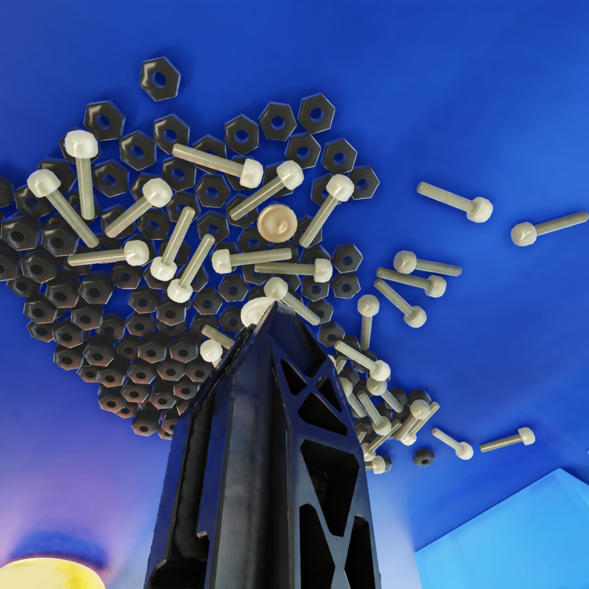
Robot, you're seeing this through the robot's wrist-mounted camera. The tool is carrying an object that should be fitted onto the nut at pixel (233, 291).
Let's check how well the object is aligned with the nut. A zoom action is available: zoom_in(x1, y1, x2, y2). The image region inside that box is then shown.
zoom_in(190, 250, 330, 390)
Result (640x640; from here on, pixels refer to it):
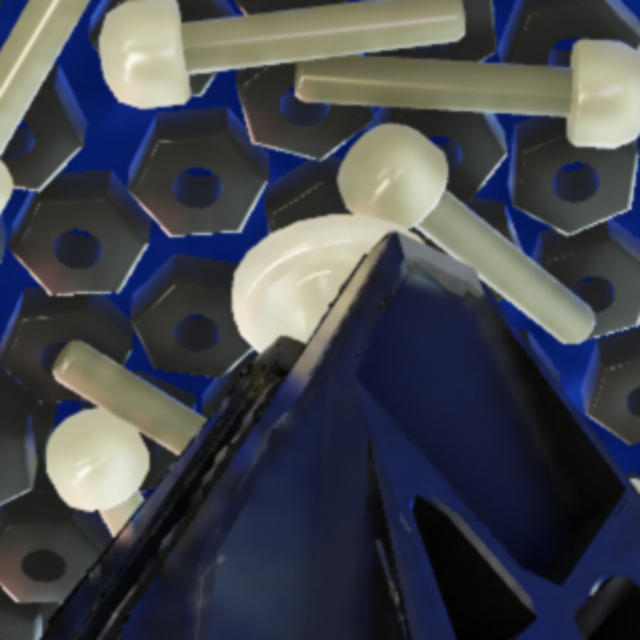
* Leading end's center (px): (335, 283)
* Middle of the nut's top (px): (197, 188)
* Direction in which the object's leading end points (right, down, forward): [-0.14, -0.73, 0.67]
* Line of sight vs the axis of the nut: 33 deg
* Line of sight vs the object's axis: 50 deg
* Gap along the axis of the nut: 10 mm
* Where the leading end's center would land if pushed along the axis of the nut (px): (333, 185)
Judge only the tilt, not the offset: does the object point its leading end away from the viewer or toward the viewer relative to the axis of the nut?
Toward
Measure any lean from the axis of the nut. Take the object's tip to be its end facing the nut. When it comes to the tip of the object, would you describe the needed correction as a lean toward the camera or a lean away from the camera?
Away
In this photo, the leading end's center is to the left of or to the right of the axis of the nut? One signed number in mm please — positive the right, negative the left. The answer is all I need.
8
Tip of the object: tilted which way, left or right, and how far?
5° to the left
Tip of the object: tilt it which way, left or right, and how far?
5° to the right
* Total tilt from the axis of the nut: 15 deg
